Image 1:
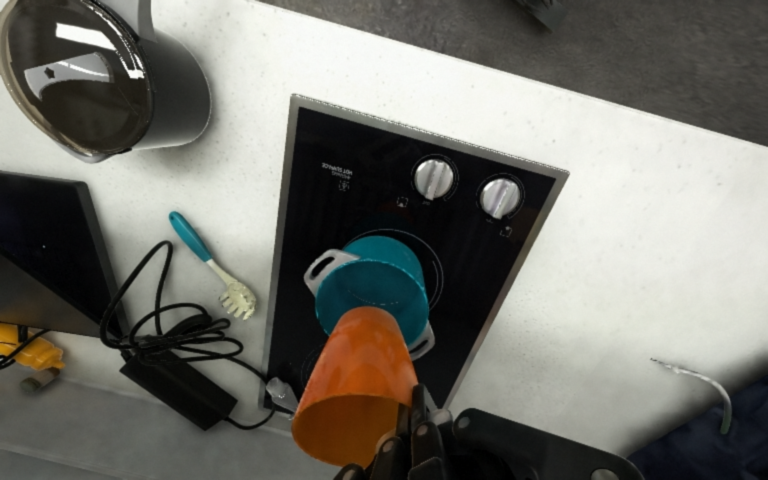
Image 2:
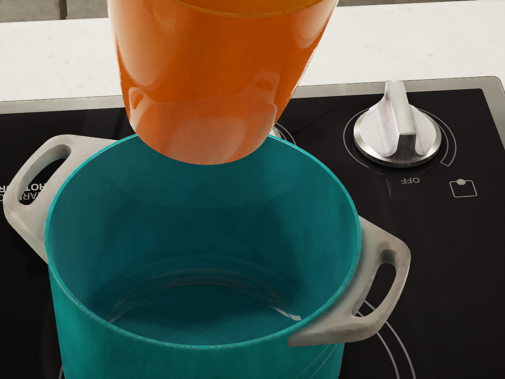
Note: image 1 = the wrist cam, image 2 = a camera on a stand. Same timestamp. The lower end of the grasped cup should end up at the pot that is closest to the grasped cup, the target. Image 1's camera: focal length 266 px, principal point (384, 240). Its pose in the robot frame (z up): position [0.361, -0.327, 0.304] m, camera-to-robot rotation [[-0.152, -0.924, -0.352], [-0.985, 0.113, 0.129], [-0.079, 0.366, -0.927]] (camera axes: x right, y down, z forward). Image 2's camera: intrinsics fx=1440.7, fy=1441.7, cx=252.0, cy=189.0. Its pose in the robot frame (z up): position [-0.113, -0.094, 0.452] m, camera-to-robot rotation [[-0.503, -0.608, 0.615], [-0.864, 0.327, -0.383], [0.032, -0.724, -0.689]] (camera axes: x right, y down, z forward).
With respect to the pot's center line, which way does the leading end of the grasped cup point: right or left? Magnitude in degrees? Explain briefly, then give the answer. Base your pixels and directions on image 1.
Leading end at (368, 328)
50 mm back along its center line: (363, 386)
If it were straight, that would be at (357, 380)
The difference has a component of 7.2 px right
At about 1.52 px/mm, that's 7.2 / 1.52 = 4.7 mm
Its rear end leans asin(4.7 / 50) = 5° that way, so its leading end points left
=> 5° left

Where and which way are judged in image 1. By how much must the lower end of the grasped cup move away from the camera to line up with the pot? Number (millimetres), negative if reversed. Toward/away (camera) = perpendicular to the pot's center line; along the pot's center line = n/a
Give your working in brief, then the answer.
Image 1: leading end at (368, 328), pot at (371, 311)
Image 2: leading end at (199, 112), pot at (203, 227)
Let g be the gap along the axis, d the offset away from image 1's camera, and s the offset to the right in image 1
s ≈ 0.5 mm
In image 1 it looks 14.4 mm out along the axis: 0.6 g + 0.8 d = 14.4
In image 2 it looks 39.4 mm out along the axis: 0.71 g - 0.7 d + 0.12 s = 39.4
Solving: g = 42.1 mm, d = -13.5 mm
=> 13.5

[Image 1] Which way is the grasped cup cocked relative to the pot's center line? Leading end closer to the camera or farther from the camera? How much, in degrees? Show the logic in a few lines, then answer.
Leading end at (368, 328)
50 mm back along its center line: (363, 386)
If it were straight, that would be at (357, 380)
The difference has a component of 5.5 px farther from the camera
At about 1.1 px/mm, that's 5.5 / 1.1 = 5.0 mm
Its rear end leans asin(5.0 / 50) = 6° that way, so its leading end points closer to the camera
=> 6° closer
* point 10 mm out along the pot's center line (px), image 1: (369, 317)
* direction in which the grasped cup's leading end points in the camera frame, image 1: [0.00, -0.47, 0.88]
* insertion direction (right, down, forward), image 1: [0.08, -0.37, 0.93]
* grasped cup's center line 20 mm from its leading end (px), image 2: (205, 71)
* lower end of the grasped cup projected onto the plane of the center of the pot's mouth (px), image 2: (198, 200)
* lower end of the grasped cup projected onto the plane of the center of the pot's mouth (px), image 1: (373, 299)

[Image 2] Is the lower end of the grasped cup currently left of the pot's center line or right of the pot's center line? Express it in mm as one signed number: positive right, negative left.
-1.9
